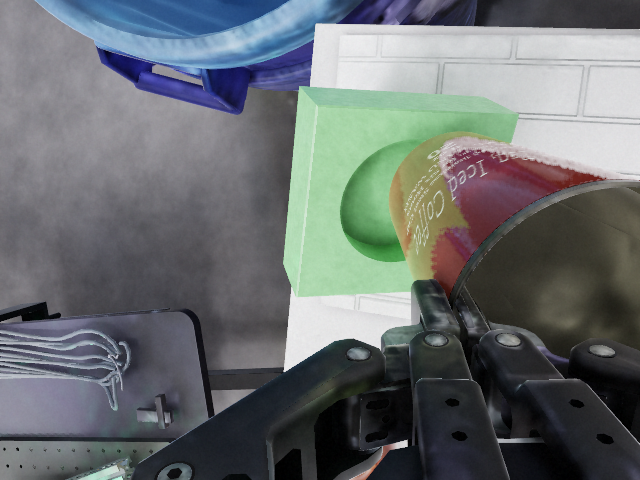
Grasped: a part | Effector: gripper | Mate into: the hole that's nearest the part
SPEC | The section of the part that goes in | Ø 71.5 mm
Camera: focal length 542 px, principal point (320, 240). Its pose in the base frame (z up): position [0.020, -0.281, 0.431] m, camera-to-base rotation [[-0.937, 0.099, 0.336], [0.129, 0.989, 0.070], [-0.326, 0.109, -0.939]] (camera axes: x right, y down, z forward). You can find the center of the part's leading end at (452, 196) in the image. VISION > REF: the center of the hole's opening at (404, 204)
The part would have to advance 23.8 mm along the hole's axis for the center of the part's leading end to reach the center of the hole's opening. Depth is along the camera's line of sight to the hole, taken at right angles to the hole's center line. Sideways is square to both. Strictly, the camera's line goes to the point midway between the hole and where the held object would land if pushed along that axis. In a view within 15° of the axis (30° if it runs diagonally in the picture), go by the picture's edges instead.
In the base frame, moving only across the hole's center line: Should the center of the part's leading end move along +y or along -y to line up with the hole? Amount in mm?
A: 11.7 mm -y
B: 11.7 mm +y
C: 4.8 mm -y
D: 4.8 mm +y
B
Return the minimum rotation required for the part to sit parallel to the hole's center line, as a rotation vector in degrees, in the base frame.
[-10, -9, -1]
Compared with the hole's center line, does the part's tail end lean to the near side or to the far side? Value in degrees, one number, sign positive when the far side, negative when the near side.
-14
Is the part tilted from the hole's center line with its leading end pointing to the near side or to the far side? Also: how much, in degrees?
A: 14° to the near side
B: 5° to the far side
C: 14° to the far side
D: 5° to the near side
C
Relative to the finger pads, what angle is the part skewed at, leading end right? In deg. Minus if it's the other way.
-5
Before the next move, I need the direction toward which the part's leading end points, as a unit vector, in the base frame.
[0.33, -0.28, -0.90]
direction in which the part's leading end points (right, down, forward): [-0.06, -0.34, 0.94]
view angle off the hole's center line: 34°
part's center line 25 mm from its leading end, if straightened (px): (476, 217)
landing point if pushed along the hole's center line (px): (433, 179)
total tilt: 14°
